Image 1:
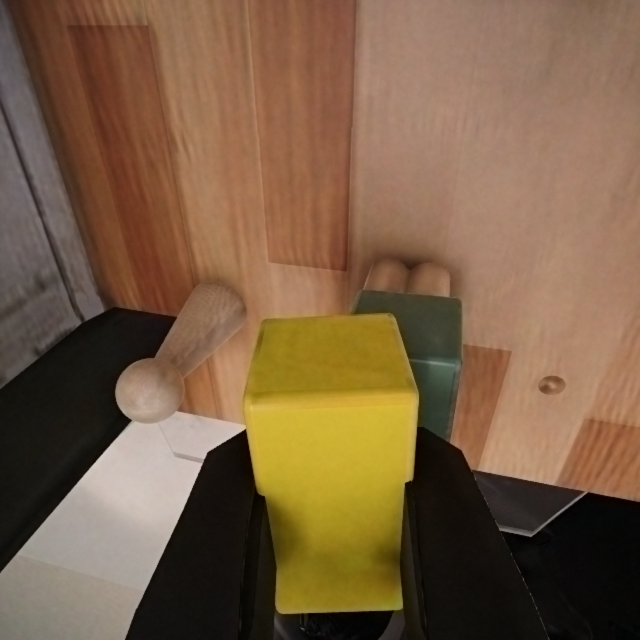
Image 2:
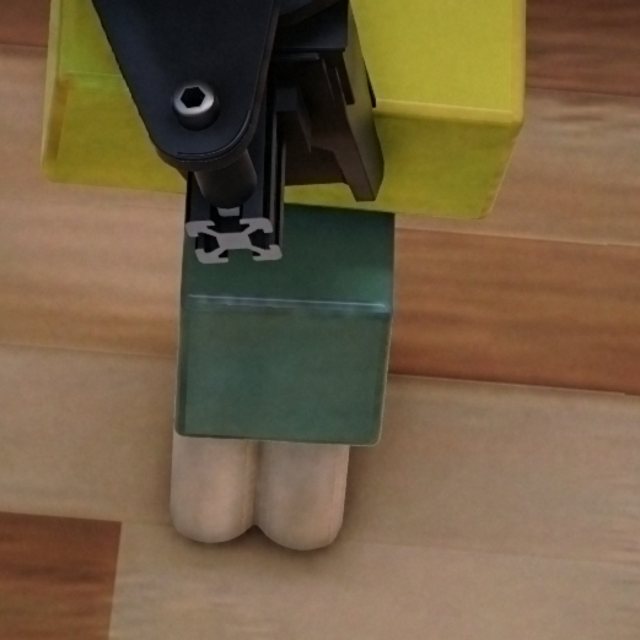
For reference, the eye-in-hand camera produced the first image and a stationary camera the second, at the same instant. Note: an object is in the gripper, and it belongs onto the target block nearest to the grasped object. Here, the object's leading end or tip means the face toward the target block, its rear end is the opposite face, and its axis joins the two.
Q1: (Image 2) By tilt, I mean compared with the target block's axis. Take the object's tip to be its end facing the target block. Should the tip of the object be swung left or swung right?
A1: It should be swung right.

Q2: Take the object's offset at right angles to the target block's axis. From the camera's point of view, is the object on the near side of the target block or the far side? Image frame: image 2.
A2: The far side.

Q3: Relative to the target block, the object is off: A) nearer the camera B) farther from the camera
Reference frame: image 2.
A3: B

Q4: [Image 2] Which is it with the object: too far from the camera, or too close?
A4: Too far from the camera, 14.1 mm.

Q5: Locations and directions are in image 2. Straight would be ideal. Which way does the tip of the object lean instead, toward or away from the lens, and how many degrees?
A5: Away from the lens, 14.8°

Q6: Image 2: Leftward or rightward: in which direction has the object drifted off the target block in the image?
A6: Leftward
